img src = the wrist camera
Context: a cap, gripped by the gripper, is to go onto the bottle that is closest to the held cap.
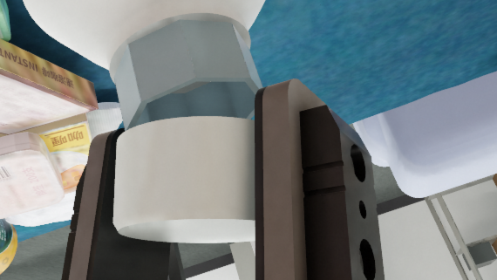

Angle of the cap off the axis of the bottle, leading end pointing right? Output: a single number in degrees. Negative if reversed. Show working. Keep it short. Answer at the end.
Leading end at (205, 145)
10 mm back along its center line: (205, 194)
If it were straight, that would be at (218, 190)
The difference has a component of 13.0 px left
At about 5.08 px/mm, that's 13.0 / 5.08 = 2.6 mm
Its tail end leans asin(2.6 / 10) = 15° that way, so its leading end points right
So: 15
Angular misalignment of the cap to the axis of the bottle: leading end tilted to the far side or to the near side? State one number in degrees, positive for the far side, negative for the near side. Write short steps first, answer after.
Leading end at (205, 145)
10 mm back along its center line: (205, 194)
If it were straight, that would be at (218, 190)
The difference has a component of 1.9 px to the far side
At about 1.66 px/mm, that's 1.9 / 1.66 = 1.1 mm
Its tail end leans asin(1.1 / 10) = 6° that way, so its leading end points to the near side
So: -6
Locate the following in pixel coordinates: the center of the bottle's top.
(197, 115)
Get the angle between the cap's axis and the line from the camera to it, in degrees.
74°
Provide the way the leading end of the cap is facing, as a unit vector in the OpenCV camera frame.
[-0.01, -0.93, 0.36]
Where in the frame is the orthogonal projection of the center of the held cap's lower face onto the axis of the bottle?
(205, 144)
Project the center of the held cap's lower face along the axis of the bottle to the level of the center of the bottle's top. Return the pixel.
(197, 117)
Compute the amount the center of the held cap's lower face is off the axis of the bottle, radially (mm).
0.8 mm
